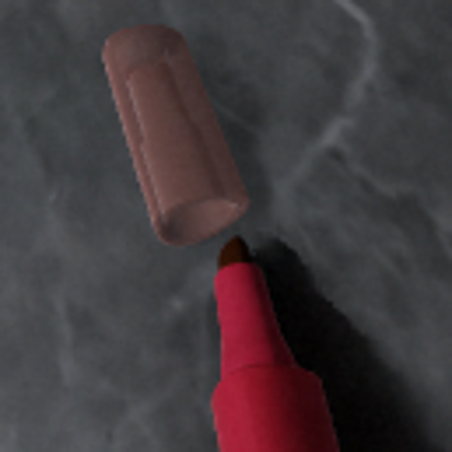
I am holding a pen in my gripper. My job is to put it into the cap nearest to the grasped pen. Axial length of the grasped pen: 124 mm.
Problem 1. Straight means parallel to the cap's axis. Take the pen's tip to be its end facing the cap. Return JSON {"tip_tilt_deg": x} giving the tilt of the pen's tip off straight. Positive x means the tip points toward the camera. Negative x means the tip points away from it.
{"tip_tilt_deg": -14.0}

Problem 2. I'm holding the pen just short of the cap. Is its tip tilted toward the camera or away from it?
Away from the camera.

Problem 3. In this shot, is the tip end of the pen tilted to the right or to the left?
It's tilted to the right.

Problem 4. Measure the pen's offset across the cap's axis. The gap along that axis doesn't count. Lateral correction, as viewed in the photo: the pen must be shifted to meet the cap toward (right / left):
Left

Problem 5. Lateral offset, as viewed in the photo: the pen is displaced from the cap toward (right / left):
Right
